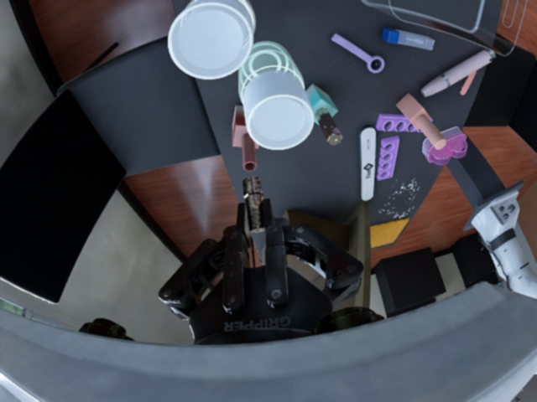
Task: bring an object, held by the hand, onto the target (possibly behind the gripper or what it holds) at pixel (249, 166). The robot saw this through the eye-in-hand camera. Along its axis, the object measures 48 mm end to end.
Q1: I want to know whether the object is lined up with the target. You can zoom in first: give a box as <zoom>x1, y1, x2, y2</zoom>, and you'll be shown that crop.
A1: <zoom>210, 140, 310, 240</zoom>
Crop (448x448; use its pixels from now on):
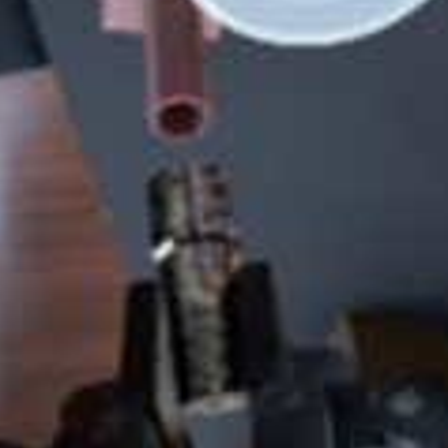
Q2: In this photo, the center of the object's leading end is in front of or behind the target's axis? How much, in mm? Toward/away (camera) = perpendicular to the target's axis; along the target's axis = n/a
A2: 8.4 mm behind
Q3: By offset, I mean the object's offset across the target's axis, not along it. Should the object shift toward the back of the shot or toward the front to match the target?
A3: Toward the front
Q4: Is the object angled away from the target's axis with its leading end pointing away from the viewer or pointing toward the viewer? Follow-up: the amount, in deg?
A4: 16° toward
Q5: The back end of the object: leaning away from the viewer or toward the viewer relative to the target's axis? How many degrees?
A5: 16° away
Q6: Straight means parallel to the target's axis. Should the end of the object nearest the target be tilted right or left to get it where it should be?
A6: right
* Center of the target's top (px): (180, 119)
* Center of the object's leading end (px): (187, 181)
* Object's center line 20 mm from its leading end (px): (200, 270)
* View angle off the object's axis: 64°
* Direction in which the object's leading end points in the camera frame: [-0.16, -0.92, 0.36]
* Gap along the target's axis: 9.9 mm
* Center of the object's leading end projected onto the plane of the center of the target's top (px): (184, 147)
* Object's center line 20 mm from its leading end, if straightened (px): (193, 257)
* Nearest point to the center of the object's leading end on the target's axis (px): (182, 153)
